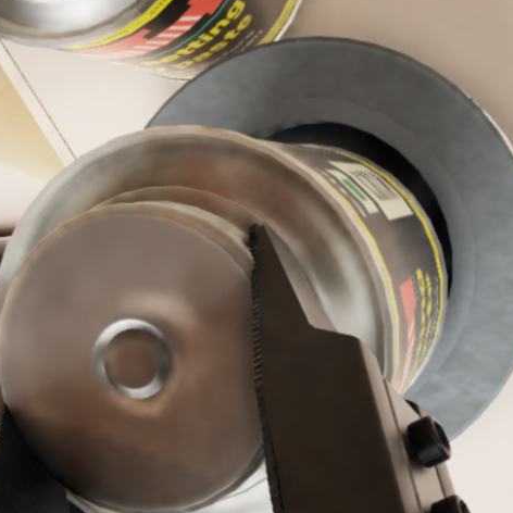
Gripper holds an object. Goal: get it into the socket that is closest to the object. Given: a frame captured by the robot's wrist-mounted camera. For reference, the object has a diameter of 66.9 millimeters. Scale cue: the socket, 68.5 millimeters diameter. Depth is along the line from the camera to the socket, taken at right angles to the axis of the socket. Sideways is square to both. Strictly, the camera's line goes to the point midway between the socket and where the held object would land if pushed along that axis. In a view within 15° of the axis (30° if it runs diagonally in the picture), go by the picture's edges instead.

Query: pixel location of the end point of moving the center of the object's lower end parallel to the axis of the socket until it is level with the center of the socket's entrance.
[308, 285]
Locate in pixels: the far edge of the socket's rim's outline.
[183, 314]
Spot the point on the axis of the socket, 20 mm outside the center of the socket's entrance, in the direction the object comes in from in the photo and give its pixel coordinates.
[284, 273]
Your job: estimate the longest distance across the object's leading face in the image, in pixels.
287 px
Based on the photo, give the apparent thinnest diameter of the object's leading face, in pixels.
275 px
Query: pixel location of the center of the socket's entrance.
[306, 265]
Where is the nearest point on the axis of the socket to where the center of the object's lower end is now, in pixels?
[300, 267]
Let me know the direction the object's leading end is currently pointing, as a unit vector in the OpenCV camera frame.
[0.29, -0.11, 0.95]
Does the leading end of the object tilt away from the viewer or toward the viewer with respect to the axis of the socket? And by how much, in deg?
away, 1°
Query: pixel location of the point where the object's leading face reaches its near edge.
[437, 234]
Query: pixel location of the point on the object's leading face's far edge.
[179, 337]
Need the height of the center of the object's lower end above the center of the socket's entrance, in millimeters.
6.0 mm
